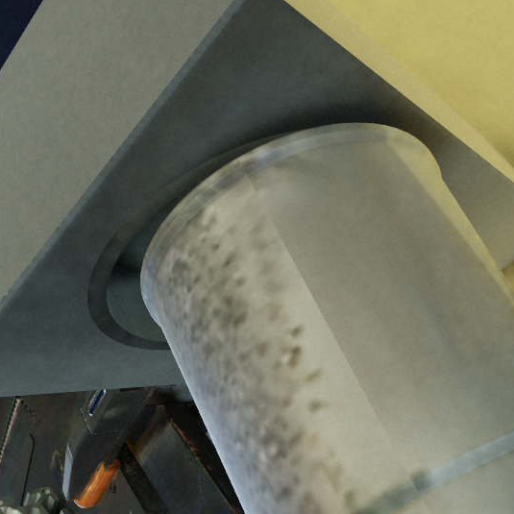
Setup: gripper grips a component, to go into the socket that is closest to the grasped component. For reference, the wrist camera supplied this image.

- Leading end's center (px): (298, 247)
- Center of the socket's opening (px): (260, 257)
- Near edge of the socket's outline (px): (207, 176)
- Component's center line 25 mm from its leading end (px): (352, 349)
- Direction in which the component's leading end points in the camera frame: [-0.38, -0.73, 0.56]
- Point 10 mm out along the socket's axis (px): (279, 293)
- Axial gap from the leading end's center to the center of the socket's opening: 0.0057 m
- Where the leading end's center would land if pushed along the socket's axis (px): (286, 226)
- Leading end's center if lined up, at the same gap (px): (271, 277)

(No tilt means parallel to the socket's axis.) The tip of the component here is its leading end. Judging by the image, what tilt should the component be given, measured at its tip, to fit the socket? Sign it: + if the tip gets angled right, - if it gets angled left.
-2°

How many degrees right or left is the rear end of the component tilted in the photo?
2° left.

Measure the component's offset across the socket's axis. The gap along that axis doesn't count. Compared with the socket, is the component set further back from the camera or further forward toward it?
Further forward

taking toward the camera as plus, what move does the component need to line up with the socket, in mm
-5.9 mm

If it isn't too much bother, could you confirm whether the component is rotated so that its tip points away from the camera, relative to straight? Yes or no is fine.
Yes

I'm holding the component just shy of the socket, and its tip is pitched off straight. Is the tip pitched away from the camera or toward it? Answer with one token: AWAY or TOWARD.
AWAY
